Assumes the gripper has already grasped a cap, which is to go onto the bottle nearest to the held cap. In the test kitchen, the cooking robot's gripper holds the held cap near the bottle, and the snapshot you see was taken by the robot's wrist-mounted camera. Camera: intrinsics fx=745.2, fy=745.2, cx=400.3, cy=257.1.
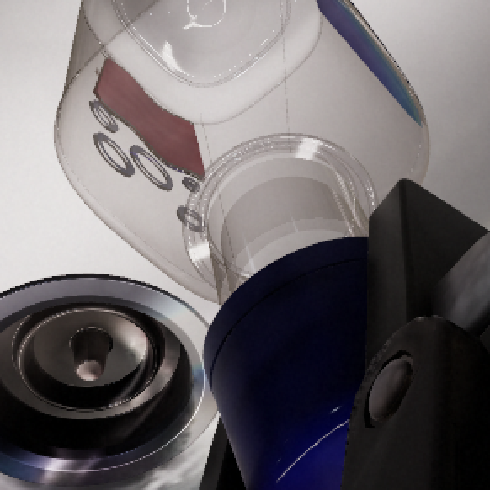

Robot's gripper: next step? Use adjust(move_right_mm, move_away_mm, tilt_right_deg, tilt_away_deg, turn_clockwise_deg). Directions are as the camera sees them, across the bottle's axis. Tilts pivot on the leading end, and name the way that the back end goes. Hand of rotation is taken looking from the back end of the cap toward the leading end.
adjust(-0.1, 2.3, -5, -14, 0)
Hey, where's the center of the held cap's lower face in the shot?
(322, 327)
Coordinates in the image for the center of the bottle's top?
(310, 296)
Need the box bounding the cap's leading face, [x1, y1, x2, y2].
[201, 235, 430, 406]
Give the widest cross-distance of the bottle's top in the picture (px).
178 px
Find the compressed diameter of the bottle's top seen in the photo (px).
142 px
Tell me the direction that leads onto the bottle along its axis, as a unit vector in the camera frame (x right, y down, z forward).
[-0.30, -0.51, 0.80]
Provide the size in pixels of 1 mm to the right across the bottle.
7.1
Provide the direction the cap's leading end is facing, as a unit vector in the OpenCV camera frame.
[-0.42, -0.65, 0.63]
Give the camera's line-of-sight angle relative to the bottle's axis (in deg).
36°
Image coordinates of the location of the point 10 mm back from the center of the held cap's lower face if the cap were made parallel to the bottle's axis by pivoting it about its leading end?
(340, 377)
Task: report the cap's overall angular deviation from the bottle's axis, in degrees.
14°
